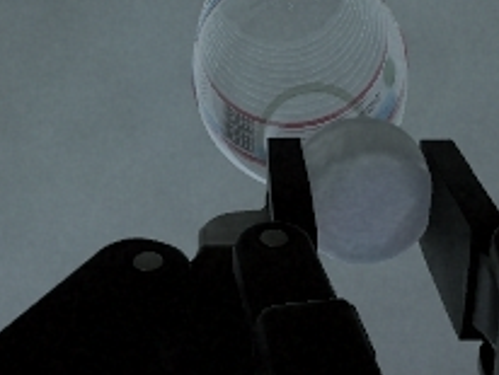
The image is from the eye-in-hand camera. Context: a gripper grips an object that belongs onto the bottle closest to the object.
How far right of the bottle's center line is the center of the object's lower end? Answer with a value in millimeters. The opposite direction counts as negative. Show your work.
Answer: Leading end at (358, 177), bottle at (318, 157)
Gap along the axis ≈ 14.6 mm
Pushed straight on, it lands at (349, 147)
Its miss has a component of 32.7 px right
Scale that way ≈ 4.41 px/mm
Offset = 32.7 / 4.41 = 7.4 mm
=> 7.4

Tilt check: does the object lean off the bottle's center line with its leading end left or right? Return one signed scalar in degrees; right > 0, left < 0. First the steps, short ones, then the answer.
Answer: Leading end at (358, 177)
10 mm back along its center line: (365, 203)
If it were straight, that would be at (365, 201)
The difference has a component of 0.8 px left
At about 5.09 px/mm, that's 0.8 / 5.09 = 0.2 mm
Its rear end leans asin(0.2 / 10) = 1° that way, so its leading end points right
=> 1

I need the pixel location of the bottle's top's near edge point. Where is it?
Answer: (306, 113)

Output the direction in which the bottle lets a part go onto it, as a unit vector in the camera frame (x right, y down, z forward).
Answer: [-0.06, -0.27, 0.96]
